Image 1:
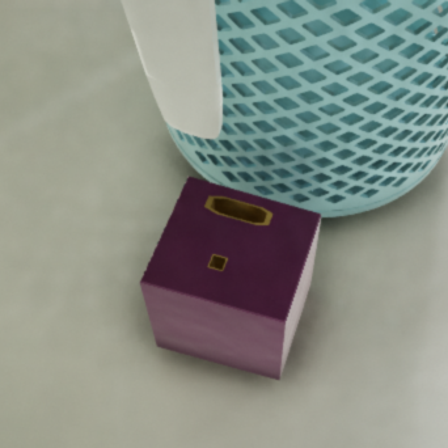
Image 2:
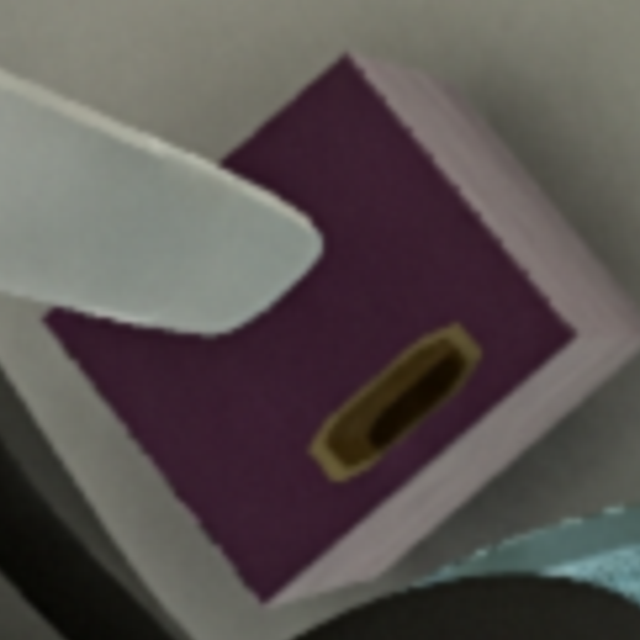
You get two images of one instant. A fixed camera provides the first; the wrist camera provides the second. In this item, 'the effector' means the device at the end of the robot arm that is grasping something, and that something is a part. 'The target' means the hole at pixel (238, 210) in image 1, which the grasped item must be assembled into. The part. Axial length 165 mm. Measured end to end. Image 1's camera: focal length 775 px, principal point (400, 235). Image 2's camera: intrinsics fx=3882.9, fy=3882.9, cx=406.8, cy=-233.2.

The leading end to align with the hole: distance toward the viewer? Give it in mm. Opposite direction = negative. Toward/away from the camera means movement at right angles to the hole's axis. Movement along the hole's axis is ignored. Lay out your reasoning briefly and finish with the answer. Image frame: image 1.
Image 1: leading end at (195, 131), hole at (238, 210)
Image 2: leading end at (275, 282), hole at (396, 402)
Let g be the gap along the axis, d the offset away from image 1's camera, and s the offset to the right in image 1
s ≈ -7.1 mm
In image 1 it looks 13.4 mm out along the axis: 0.52 g + 0.85 d + 0.04 s = 13.4
In image 2 it looks 6.8 mm out along the axis: 0.23 g - 0.81 d + 0.54 s = 6.8
Solving: g = 32.6 mm, d = -3.9 mm
Answer: -3.9
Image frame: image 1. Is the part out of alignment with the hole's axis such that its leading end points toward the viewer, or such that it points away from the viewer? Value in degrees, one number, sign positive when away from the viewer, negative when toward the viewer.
10
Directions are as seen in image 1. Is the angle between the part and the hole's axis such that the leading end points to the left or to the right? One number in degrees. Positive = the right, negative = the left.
3
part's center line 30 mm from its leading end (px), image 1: (170, 27)
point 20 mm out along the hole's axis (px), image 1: (237, 154)
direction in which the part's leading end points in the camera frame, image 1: [-0.14, 0.33, 0.93]
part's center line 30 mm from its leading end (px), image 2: (70, 206)
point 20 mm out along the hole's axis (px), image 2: (325, 409)
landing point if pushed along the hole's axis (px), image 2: (396, 285)
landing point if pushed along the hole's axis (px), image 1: (204, 227)
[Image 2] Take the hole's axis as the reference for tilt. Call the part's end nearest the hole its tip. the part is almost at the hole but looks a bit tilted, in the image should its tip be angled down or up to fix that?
its tip should be angled up.
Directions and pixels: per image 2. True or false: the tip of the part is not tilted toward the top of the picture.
True
